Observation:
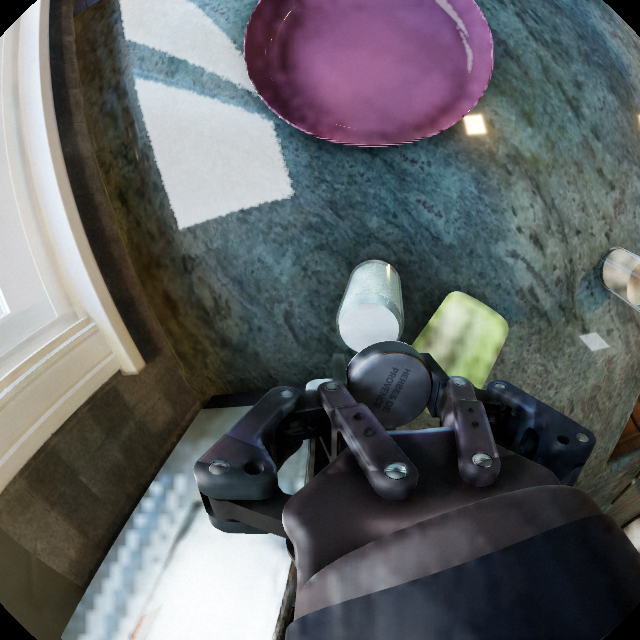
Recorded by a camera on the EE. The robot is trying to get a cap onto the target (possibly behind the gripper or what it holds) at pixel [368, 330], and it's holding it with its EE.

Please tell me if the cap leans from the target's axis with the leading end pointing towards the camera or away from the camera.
Away
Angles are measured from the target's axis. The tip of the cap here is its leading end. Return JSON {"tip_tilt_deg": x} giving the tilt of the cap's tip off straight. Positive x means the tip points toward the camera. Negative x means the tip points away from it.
{"tip_tilt_deg": -12}
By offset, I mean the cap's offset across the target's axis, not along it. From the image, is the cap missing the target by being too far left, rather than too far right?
No
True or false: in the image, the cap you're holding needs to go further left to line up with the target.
True
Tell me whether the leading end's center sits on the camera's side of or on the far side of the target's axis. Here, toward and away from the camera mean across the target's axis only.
Far side
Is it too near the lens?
No
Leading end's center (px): (385, 379)
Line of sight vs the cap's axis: 29°
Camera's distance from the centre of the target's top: 18.0 cm
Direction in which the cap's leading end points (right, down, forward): [0.05, -0.27, 0.96]
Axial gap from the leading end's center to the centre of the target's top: 33.8 mm
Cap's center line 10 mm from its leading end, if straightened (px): (385, 392)
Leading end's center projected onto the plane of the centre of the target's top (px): (387, 346)
